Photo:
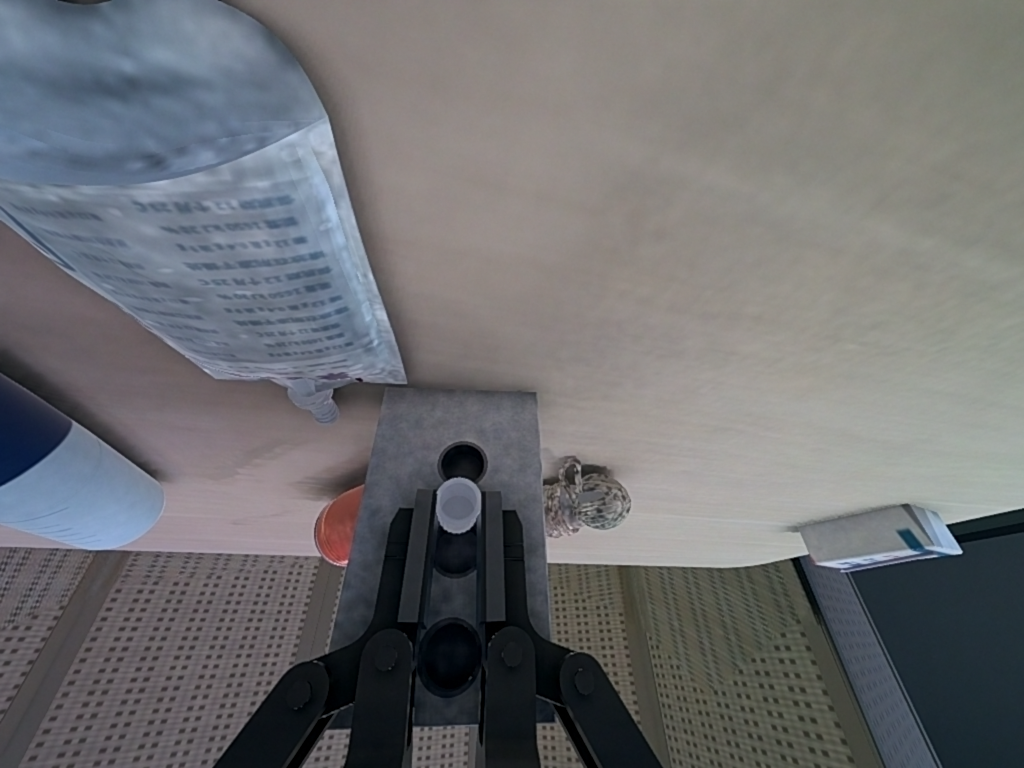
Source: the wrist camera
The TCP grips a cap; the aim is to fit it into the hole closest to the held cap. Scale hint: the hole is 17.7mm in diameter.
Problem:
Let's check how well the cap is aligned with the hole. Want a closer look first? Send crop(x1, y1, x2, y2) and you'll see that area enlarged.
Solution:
crop(350, 440, 520, 610)
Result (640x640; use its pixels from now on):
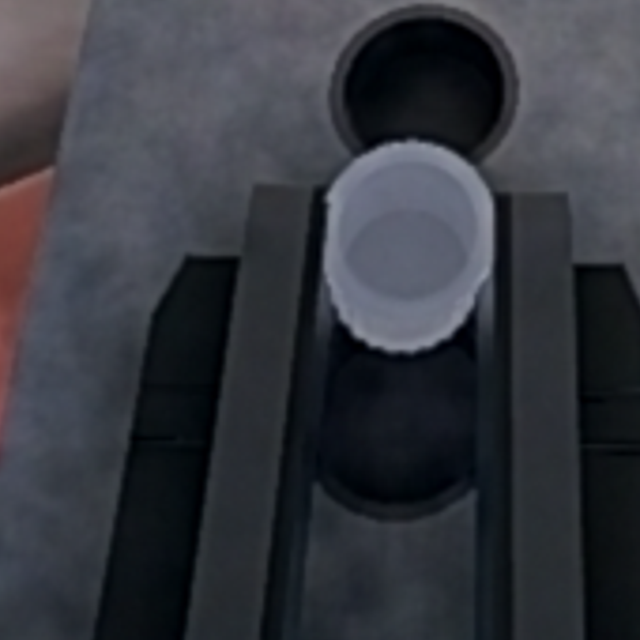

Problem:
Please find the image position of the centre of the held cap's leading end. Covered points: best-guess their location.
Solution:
(405, 276)

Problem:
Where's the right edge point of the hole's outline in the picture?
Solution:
(496, 404)

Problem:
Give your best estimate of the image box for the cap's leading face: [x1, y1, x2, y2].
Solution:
[329, 202, 479, 354]

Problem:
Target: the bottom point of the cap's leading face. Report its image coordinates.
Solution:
(399, 355)

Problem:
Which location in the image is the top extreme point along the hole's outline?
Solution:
(410, 307)

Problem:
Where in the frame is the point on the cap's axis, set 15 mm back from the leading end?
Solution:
(407, 234)

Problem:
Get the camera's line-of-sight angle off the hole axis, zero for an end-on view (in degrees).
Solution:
12°

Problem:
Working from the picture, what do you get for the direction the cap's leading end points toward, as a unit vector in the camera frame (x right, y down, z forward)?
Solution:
[-0.14, 0.53, 0.84]

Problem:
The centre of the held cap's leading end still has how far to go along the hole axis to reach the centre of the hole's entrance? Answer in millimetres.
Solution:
Hard to tell when looking along the axis: probably 5 to 21 mm. A side view would settle it.

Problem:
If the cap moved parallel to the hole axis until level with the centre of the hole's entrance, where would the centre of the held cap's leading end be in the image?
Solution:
(409, 304)

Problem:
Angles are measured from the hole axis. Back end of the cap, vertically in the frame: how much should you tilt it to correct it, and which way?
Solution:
2°, up

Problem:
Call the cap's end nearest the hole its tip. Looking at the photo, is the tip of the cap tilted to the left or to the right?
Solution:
To the left.

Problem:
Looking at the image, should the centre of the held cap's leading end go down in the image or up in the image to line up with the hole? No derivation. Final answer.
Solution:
down

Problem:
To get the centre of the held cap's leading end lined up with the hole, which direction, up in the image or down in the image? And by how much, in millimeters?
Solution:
down, 9.2 mm
